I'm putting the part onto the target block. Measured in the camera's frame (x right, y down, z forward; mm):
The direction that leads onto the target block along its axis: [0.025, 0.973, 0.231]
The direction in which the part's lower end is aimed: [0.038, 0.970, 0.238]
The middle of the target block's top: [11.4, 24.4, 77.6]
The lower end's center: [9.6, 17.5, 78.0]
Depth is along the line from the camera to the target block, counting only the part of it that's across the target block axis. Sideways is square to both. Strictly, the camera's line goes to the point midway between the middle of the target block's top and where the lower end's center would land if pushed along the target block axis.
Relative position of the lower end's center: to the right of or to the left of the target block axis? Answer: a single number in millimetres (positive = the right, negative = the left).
-1.8
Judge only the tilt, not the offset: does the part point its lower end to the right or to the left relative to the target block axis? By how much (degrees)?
1° right
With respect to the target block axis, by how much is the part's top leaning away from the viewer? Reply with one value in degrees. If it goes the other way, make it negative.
-1
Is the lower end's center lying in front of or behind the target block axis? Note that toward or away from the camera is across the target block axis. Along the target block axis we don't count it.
Behind
